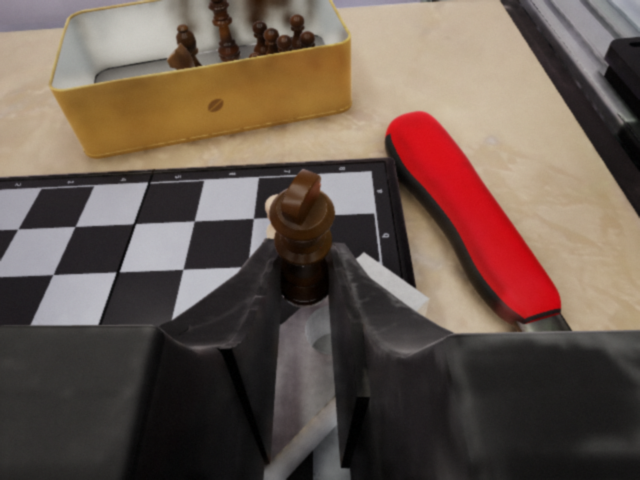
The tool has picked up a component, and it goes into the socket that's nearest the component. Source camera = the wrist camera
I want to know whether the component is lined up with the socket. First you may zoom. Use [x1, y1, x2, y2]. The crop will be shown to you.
[130, 50, 470, 390]
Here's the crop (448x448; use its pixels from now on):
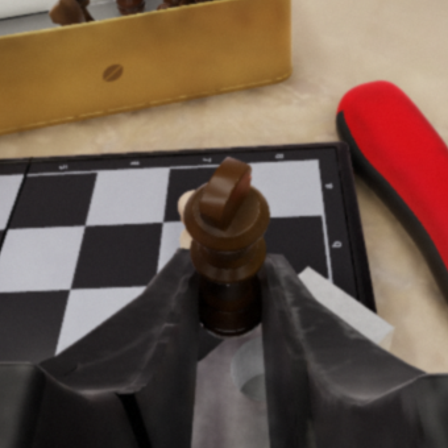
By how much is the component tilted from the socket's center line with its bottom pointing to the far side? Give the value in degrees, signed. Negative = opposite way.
9
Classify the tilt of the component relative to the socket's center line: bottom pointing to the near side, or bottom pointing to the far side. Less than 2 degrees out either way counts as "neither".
Far side
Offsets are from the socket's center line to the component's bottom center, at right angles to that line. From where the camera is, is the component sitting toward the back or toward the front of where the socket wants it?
back
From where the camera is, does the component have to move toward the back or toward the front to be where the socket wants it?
front
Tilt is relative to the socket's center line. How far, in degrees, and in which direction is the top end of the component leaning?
3° to the right
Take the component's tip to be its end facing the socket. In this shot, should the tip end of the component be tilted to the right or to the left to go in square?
It should be tilted to the right.
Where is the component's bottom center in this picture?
(230, 309)
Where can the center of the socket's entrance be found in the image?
(266, 367)
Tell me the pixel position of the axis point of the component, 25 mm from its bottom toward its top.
(228, 261)
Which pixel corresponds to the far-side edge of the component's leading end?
(228, 280)
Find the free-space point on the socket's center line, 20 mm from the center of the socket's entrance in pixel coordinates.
(263, 328)
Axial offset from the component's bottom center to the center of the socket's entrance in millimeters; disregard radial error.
17 mm
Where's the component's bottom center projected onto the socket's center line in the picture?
(264, 334)
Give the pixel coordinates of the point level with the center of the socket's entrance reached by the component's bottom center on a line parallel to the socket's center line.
(235, 343)
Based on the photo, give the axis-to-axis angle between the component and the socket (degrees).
9 degrees
